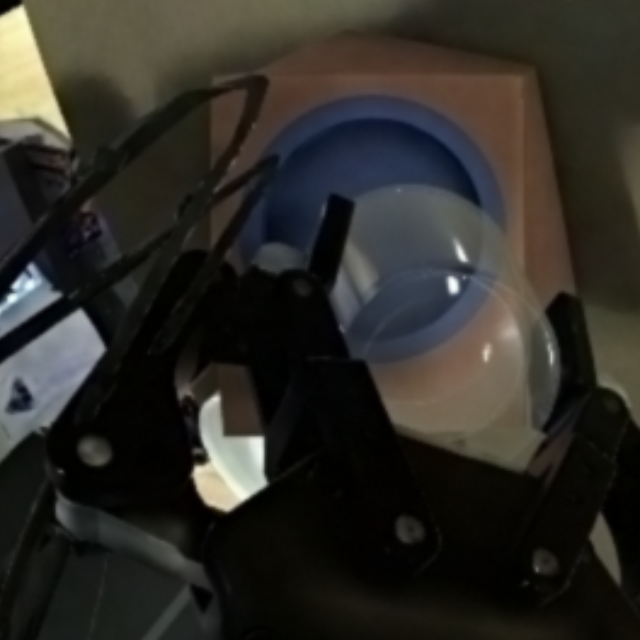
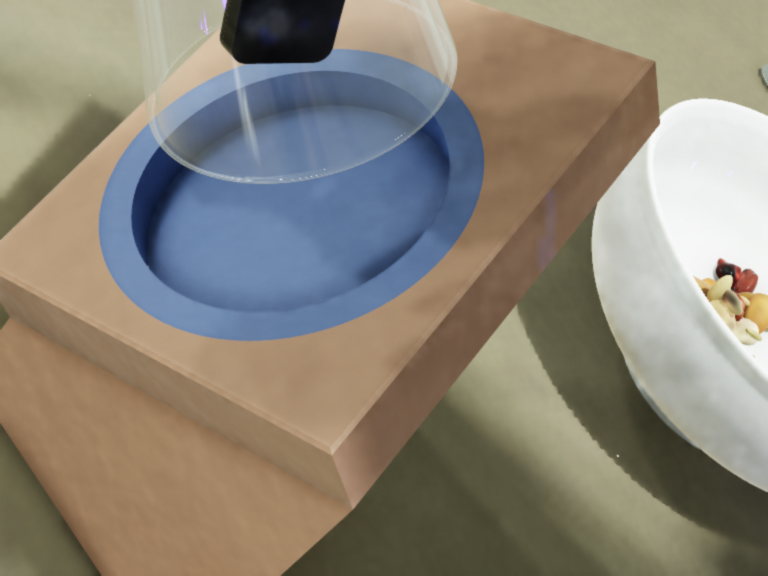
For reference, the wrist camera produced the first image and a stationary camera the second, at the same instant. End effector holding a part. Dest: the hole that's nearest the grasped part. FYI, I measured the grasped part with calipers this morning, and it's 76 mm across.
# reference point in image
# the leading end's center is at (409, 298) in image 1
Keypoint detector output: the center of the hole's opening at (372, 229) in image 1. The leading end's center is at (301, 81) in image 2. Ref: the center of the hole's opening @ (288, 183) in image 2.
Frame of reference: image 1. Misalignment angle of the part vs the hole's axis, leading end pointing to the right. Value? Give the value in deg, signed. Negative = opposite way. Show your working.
Leading end at (409, 298)
50 mm back along its center line: (430, 339)
If it were straight, that would be at (421, 321)
The difference has a component of 8.4 px to the right
At about 3.83 px/mm, that's 8.4 / 3.83 = 2.2 mm
Its tail end leans asin(2.2 / 50) = 3° that way, so its leading end points to the left
=> -3
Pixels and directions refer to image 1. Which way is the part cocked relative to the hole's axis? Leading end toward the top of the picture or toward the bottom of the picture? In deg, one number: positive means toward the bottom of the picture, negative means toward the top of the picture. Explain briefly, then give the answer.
Leading end at (409, 298)
50 mm back along its center line: (430, 339)
If it were straight, that would be at (421, 321)
The difference has a component of 18.4 px toward the bottom of the picture
At about 3.79 px/mm, that's 18.4 / 3.79 = 4.9 mm
Its tail end leans asin(4.9 / 50) = 6° that way, so its leading end points toward the top of the picture
=> -6
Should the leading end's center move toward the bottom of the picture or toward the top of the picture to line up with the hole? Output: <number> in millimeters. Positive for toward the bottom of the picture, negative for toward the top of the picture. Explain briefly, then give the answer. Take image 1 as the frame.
Leading end at (409, 298), hole at (372, 229)
Gap along the axis ≈ 8.2 mm
Pushed straight in, it lands at (407, 296)
Its miss has a component of 66.6 px toward the bottom of the picture
Scale that way ≈ 2.92 px/mm
Offset = 66.6 / 2.92 = 22.8 mm
=> -22.8
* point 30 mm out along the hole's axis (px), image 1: (373, 231)
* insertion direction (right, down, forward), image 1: [-0.16, -0.06, 0.99]
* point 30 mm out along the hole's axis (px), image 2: (256, 90)
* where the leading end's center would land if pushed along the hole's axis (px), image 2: (309, 106)
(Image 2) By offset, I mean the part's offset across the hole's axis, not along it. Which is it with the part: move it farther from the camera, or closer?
Move it closer to the camera, 23.5 mm.
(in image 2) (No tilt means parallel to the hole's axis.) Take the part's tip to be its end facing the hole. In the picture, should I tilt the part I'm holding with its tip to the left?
No
